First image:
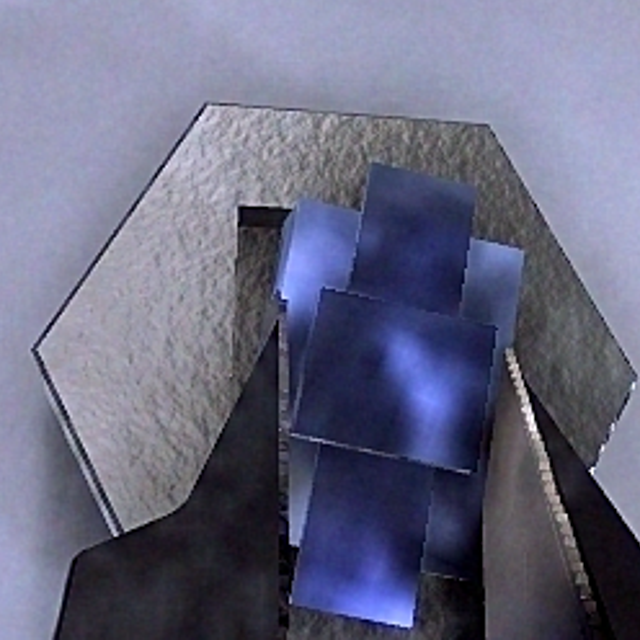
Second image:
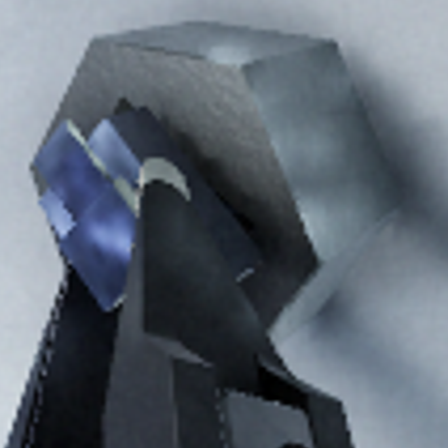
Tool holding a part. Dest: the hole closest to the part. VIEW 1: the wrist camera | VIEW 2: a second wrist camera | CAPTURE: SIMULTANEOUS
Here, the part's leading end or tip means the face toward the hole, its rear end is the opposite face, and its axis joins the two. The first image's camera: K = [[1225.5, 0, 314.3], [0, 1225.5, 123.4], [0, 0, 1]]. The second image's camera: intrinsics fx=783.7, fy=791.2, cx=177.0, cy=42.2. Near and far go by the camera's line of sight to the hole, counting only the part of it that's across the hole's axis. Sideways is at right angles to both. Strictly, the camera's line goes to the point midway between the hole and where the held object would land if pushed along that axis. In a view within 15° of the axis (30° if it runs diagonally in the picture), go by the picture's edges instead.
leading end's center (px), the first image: (362, 394)
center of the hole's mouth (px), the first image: (347, 363)
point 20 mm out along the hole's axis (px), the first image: (400, 323)
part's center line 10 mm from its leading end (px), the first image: (390, 382)
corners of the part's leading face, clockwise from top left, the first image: (283, 222), (490, 270), (446, 577), (220, 531)
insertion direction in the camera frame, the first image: [-0.16, 0.32, 0.93]
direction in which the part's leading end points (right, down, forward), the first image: [-0.18, 0.30, 0.94]
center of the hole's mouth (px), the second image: (154, 208)
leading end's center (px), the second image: (165, 219)
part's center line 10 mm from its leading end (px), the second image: (120, 242)
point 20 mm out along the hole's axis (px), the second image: (55, 254)
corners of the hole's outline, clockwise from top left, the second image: (122, 95), (254, 227), (187, 324), (70, 193)
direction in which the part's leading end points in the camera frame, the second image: [0.57, -0.12, 0.81]
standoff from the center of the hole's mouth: 1.2 mm
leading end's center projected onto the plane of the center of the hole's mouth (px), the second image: (170, 216)
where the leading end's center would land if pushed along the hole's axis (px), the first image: (359, 395)

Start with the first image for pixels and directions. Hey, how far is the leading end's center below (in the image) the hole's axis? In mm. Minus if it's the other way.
2.7

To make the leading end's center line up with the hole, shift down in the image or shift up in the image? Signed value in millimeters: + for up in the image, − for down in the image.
2.7

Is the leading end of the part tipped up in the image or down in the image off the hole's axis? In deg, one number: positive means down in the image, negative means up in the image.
-1

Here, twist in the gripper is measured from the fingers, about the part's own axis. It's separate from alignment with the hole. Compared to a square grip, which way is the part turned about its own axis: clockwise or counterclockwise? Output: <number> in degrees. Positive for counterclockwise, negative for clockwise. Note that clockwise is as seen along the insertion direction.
0

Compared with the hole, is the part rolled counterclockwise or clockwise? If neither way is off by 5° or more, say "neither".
clockwise

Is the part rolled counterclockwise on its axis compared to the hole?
no
